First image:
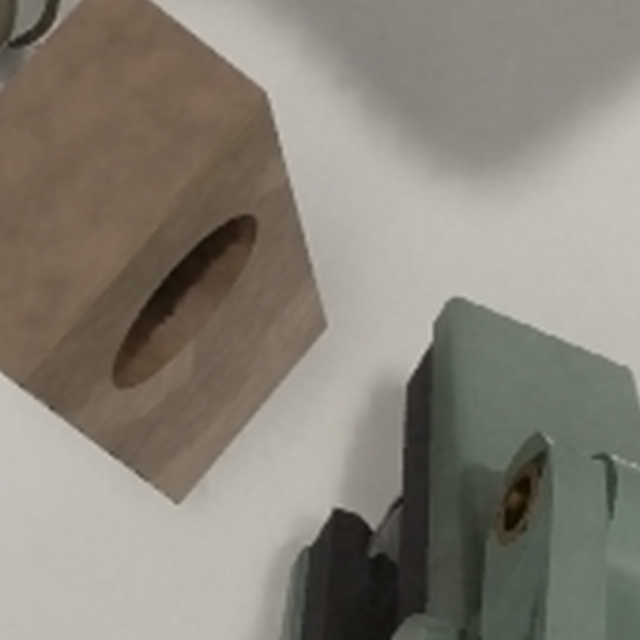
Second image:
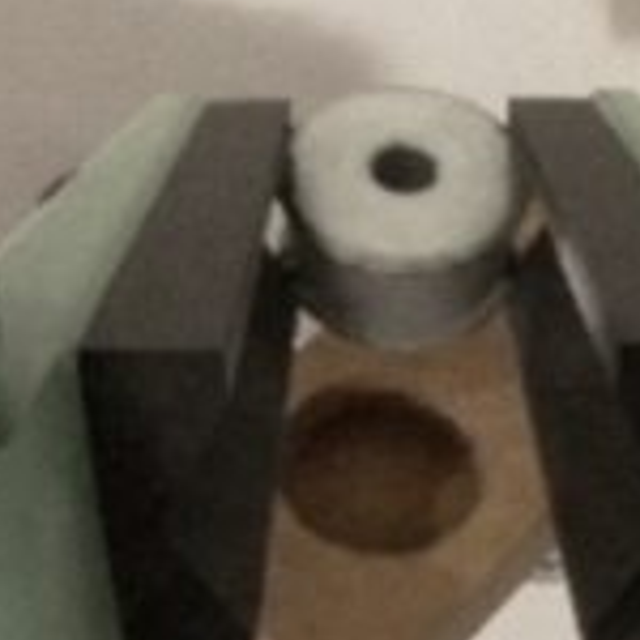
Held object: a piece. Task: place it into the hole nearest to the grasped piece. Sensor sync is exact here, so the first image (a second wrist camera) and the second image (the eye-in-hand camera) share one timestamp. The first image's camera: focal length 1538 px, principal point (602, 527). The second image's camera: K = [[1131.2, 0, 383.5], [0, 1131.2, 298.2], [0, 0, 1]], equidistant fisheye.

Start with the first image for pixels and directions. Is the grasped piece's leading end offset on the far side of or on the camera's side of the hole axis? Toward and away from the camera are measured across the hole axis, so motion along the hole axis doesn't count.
far side

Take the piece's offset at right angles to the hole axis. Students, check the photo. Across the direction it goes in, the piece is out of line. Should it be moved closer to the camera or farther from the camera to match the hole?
Closer

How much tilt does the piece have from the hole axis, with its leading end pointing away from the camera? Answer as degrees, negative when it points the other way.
1
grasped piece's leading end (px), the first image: (423, 474)
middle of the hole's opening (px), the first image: (186, 303)
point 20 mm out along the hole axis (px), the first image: (331, 416)
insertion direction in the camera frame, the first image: [-0.79, -0.62, -0.03]
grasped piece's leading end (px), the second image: (397, 256)
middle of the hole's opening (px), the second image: (381, 460)
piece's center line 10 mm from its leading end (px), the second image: (403, 181)
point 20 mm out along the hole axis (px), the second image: (387, 355)
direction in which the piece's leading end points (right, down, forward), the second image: [-0.03, 0.61, 0.79]
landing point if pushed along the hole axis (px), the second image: (386, 438)
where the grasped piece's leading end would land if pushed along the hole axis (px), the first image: (198, 298)

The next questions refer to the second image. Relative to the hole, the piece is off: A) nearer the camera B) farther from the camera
B

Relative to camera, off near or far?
Far
